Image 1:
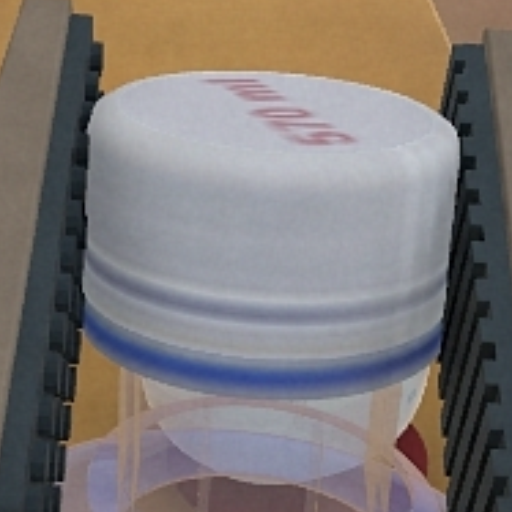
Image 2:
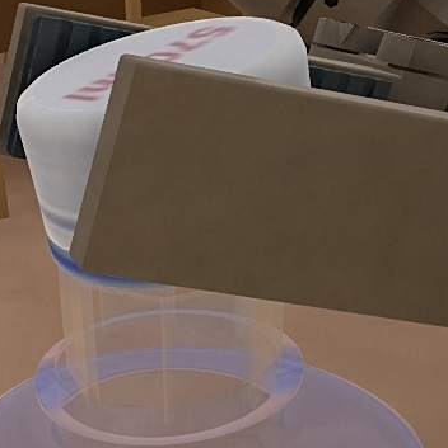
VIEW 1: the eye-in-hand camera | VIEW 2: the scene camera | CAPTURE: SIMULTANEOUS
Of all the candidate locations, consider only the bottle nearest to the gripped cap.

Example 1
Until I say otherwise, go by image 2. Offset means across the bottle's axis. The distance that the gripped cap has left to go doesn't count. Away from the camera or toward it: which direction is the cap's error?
Away from the camera.
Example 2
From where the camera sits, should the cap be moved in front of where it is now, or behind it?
in front
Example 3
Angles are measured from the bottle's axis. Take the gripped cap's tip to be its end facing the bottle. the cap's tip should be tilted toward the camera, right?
yes
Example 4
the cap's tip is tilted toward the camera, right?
no
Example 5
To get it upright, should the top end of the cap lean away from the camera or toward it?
away
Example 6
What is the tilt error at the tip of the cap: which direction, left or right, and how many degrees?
Right, 9°
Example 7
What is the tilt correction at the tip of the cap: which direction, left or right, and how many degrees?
Left, 9°
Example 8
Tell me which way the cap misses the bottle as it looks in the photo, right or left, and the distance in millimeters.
Right, 1.9 millimeters
